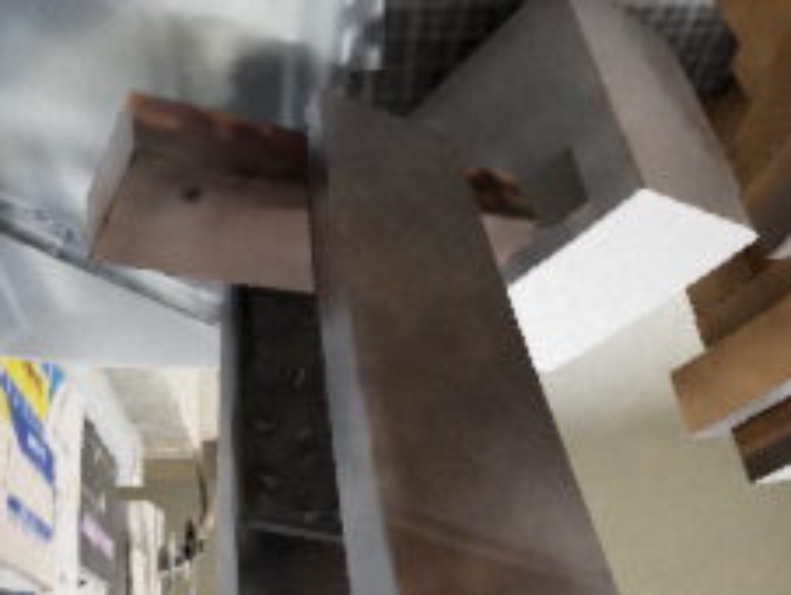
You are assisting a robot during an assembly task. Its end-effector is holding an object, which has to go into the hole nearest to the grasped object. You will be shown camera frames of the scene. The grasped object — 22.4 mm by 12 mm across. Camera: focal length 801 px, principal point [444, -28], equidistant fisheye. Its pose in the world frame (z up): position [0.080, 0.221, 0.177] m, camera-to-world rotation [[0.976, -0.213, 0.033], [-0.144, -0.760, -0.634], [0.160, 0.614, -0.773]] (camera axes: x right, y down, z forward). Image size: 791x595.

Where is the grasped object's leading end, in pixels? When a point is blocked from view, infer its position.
[490, 240]
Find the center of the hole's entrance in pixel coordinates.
[535, 206]
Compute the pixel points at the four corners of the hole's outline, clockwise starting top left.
[488, 210], [569, 145], [588, 201], [501, 265]
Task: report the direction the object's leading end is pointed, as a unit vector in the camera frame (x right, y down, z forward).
[0.79, 0.29, 0.54]
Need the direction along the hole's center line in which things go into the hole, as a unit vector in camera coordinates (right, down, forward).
[0.77, 0.42, 0.49]
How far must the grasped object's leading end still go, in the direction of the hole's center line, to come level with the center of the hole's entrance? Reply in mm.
13.7 mm
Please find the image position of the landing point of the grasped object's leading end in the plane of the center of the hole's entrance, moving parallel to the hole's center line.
[544, 256]
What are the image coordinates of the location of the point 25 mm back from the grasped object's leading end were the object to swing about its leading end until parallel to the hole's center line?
[372, 204]
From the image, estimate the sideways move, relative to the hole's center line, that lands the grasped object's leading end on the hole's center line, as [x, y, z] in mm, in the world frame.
[0.9, 0.8, -10.8]
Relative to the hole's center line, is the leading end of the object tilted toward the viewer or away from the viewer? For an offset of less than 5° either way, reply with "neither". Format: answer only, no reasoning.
neither
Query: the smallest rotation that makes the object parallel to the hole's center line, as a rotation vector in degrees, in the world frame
[-5, -4, -5]
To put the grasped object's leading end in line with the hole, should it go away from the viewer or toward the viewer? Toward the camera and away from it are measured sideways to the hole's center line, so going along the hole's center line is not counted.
away
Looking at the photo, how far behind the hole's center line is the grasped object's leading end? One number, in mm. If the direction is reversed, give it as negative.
-6.7
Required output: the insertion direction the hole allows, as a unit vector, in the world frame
[0.68, -0.74, 0.00]
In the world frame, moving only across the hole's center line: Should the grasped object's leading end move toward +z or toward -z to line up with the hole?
-z
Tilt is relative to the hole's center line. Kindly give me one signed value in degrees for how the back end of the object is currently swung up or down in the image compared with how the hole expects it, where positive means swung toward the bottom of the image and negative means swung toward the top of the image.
+8°
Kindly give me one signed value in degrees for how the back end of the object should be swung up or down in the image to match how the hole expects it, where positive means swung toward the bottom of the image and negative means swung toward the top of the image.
-8°
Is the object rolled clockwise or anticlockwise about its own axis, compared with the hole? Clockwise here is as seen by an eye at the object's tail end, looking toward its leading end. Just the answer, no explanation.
anticlockwise
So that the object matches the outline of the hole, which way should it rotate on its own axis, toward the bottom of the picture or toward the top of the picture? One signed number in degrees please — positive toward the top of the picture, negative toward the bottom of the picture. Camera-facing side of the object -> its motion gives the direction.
-11
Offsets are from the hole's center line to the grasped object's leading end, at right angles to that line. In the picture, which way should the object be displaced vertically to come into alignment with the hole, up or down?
Up
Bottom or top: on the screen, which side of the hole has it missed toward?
bottom
